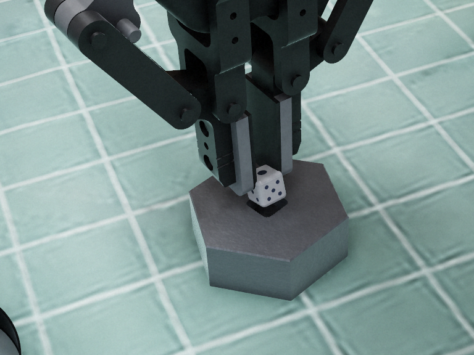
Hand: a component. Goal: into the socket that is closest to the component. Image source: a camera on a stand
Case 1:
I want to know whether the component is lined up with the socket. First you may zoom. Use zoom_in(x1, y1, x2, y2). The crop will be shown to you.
zoom_in(200, 150, 300, 250)
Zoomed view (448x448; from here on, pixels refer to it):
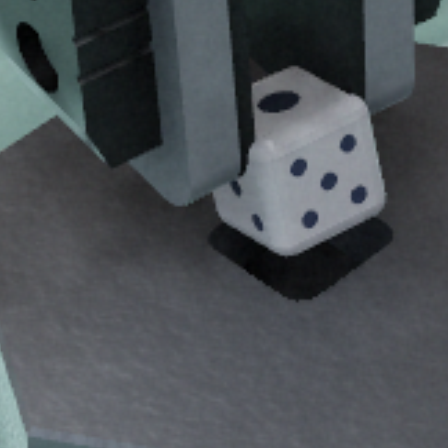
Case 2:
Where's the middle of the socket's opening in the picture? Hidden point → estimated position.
(300, 236)
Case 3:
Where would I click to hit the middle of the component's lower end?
(304, 218)
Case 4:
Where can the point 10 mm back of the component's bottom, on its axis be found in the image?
(282, 117)
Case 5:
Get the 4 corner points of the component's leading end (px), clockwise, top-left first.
(213, 224), (321, 170), (396, 212), (285, 267)
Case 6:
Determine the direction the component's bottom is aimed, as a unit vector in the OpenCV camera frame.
[0.20, 0.87, 0.46]
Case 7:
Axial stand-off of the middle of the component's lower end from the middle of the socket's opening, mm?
2.1 mm
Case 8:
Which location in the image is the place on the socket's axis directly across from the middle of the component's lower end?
(299, 218)
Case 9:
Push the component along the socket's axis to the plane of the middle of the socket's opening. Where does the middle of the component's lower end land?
(305, 236)
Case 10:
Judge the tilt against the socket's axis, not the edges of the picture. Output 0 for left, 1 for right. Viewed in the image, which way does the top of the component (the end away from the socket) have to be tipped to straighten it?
1
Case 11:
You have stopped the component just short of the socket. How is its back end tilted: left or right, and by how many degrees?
Left, 8°
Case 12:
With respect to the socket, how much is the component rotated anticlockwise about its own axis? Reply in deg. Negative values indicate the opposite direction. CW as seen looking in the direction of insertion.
-10
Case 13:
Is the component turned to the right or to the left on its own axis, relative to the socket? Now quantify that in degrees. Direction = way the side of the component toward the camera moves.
10° left
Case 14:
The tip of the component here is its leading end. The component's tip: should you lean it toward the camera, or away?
away
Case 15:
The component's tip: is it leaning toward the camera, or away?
toward
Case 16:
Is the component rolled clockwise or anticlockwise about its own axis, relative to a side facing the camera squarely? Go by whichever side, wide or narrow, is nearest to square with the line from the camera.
Anticlockwise
